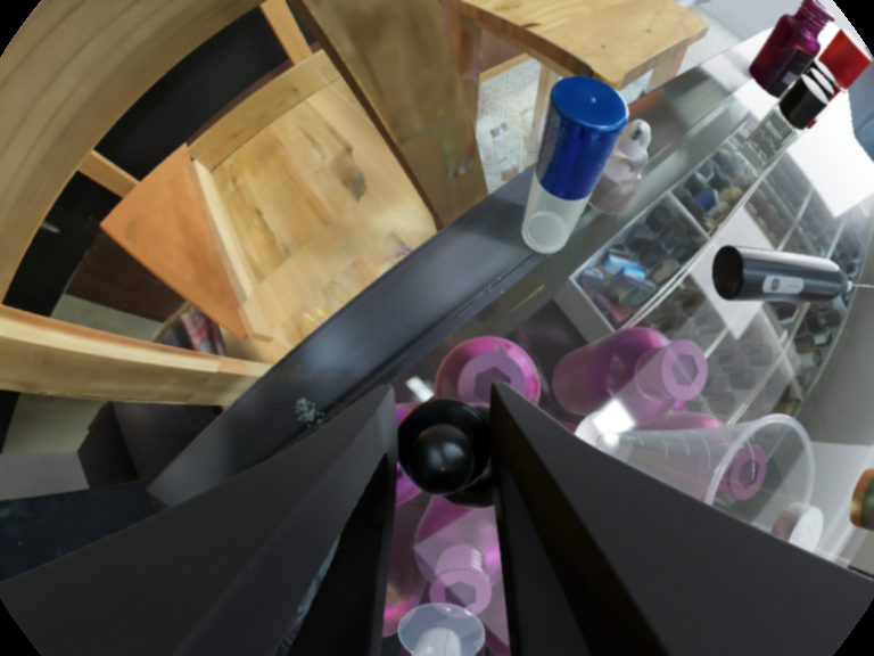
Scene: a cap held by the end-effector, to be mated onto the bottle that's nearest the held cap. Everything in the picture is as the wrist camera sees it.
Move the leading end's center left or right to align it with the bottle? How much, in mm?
8 mm right

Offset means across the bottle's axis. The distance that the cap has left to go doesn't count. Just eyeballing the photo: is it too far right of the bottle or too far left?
It's too far left.

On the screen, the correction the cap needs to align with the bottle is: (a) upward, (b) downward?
(b) downward

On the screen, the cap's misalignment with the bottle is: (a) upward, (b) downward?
(a) upward

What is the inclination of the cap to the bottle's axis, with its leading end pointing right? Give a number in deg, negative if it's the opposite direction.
-4

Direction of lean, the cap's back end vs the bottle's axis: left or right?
right
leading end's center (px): (445, 439)
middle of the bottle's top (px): (475, 475)
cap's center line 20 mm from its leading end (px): (442, 453)
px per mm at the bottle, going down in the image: 3.6
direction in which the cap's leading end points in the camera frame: [0.05, 0.17, 0.98]
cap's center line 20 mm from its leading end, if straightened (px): (435, 452)
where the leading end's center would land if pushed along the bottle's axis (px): (446, 438)
